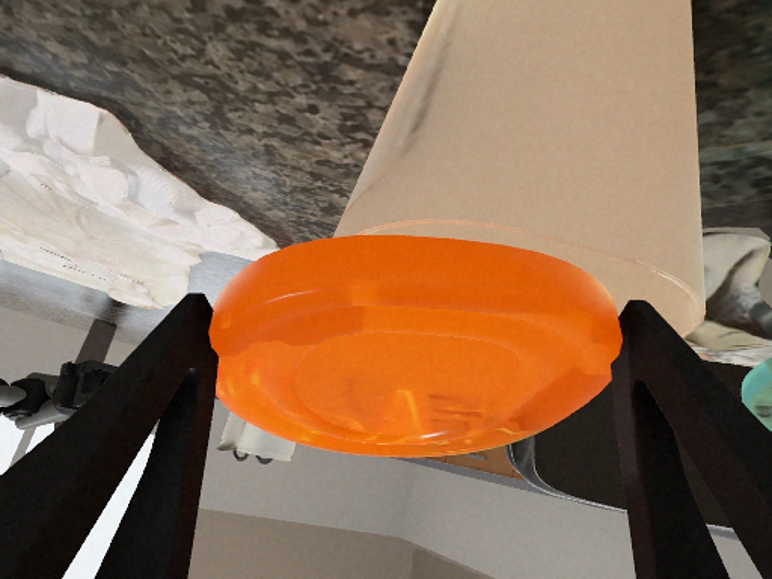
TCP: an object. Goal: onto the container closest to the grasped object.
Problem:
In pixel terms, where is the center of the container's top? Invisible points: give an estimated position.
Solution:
[472, 320]

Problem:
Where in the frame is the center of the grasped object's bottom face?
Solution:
[395, 371]

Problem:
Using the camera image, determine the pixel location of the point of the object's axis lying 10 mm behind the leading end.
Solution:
[394, 406]

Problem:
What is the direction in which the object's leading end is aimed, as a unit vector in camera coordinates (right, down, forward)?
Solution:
[0.04, -0.86, 0.50]

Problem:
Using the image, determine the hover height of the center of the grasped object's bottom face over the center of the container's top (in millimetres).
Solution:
18.2 mm

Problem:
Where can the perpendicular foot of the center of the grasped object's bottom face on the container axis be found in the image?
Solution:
[460, 383]

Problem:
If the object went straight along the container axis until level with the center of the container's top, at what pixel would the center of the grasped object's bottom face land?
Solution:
[409, 311]

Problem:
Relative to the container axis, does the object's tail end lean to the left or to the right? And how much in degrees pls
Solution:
Right, 11°

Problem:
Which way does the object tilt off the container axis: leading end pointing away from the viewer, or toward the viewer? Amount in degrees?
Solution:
Away, 11°

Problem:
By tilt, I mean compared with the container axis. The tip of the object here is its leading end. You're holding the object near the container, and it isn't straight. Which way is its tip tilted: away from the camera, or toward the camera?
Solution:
away

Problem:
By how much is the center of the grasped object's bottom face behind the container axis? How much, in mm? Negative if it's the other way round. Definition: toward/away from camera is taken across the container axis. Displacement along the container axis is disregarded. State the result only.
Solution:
4.1
